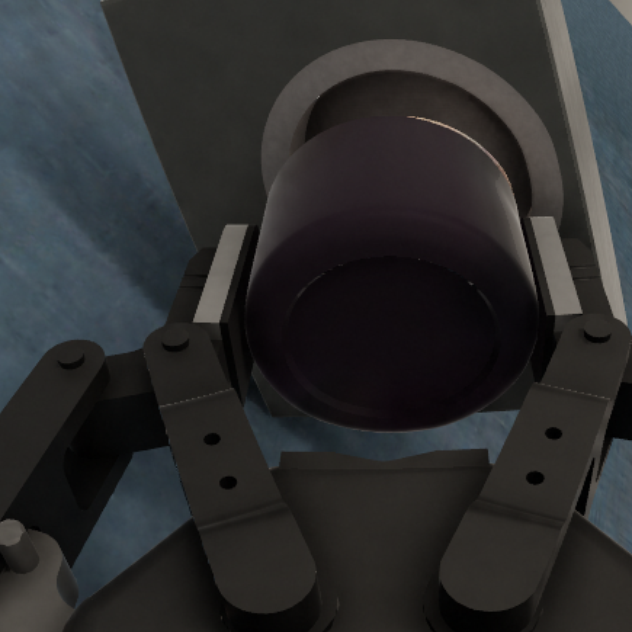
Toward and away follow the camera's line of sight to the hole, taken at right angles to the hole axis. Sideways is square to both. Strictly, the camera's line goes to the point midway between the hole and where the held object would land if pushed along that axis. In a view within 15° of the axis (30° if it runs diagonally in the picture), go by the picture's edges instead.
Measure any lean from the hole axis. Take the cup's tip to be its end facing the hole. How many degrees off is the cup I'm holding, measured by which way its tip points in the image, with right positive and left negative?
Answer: -14°

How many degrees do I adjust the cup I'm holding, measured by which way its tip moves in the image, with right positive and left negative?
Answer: 14°

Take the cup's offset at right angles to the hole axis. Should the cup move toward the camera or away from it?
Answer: toward
